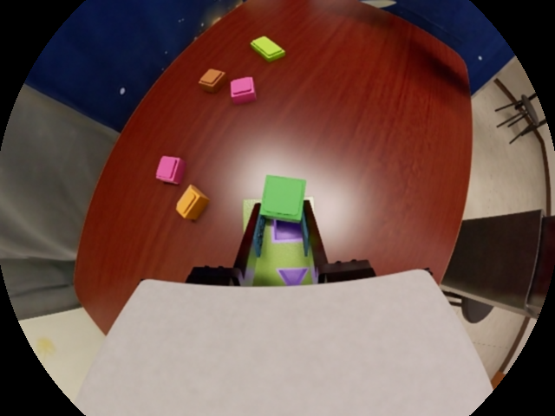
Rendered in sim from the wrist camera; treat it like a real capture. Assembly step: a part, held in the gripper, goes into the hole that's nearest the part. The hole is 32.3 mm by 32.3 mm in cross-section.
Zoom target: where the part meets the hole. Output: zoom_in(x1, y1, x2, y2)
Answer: zoom_in(220, 140, 340, 260)
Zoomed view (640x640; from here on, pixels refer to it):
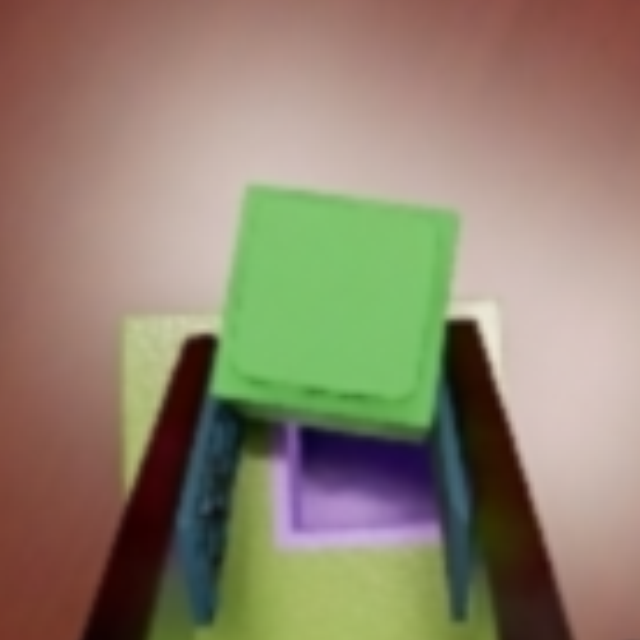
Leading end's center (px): [347, 342]
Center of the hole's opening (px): [377, 438]
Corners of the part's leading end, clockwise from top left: [274, 245], [447, 269], [422, 443], [245, 416]
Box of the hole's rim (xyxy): [283, 344, 472, 532]
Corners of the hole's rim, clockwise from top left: [283, 352], [463, 344], [472, 524], [290, 532]
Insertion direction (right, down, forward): [0.08, 0.12, 0.99]
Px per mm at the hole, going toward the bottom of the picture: 5.6
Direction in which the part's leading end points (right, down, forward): [0.08, 0.13, 0.99]
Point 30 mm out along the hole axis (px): [375, 429]

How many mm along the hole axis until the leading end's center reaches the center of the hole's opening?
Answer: Hard to tell when looking along the axis: probably 0 to 8 mm. A look from the side would settle it.
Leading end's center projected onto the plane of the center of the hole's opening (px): [347, 343]

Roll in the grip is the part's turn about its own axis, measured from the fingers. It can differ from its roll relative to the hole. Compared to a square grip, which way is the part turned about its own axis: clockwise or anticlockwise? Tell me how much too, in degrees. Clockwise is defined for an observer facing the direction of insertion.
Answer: Clockwise, 12 degrees

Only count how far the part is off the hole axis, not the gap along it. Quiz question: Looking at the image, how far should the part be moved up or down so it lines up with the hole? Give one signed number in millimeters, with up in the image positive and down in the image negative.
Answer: -17 mm

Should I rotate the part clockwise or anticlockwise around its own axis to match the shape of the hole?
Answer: Anticlockwise

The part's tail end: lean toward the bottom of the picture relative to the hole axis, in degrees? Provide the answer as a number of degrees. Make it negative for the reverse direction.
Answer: -1

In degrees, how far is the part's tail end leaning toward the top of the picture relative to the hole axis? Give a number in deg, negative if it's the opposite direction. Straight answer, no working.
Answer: 1
